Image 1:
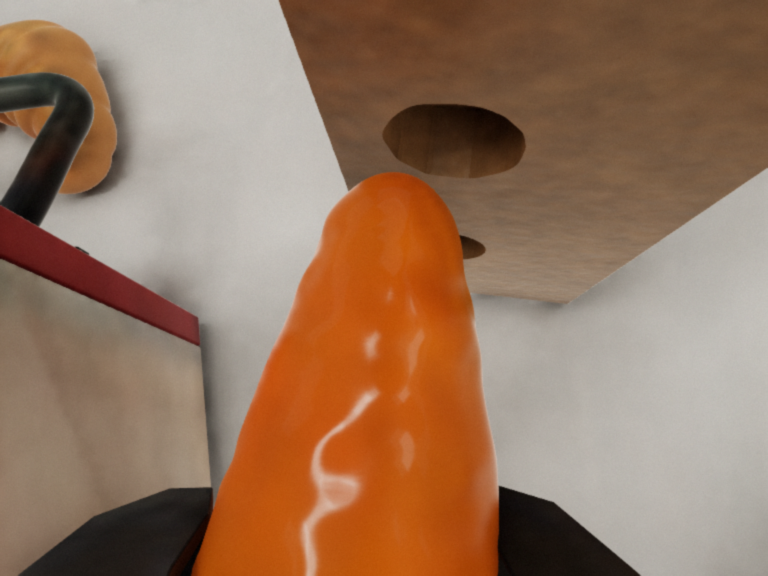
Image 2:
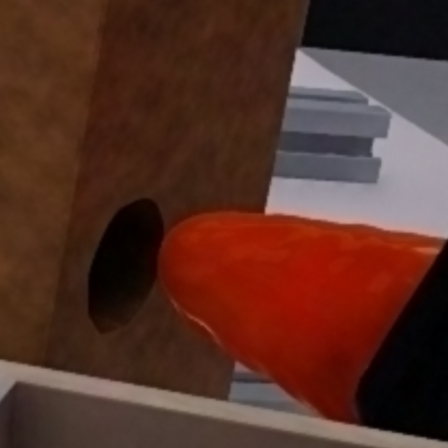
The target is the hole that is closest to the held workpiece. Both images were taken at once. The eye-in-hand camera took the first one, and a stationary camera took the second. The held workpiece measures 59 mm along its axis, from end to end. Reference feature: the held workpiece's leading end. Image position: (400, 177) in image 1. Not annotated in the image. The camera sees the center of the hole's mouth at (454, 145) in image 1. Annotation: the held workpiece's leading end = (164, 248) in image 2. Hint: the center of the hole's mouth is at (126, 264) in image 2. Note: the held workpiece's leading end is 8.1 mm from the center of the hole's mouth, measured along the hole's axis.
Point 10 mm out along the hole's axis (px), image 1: (445, 215)
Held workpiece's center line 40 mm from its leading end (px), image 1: (355, 541)
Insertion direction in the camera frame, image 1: [0.14, -0.97, 0.21]
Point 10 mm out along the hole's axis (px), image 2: (191, 288)
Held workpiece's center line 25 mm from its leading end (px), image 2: (336, 313)
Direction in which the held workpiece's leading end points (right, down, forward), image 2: [-0.84, -0.29, 0.46]
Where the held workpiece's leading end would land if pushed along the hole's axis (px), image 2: (111, 229)
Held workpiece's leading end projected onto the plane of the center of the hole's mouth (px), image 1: (408, 116)
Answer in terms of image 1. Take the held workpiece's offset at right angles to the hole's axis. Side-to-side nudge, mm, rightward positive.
6.2 mm
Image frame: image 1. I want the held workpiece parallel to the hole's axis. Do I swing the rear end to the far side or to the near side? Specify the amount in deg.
Near side, 1.3°
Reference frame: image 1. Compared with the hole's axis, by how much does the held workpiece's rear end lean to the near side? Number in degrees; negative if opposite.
-1.3
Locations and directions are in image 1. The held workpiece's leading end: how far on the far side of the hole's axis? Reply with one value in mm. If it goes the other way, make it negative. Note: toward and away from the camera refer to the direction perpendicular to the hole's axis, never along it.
-5.6
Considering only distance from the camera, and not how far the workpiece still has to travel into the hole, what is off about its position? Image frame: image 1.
It is too close to the camera
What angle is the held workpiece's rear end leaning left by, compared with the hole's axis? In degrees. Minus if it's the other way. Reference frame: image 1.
-0.9
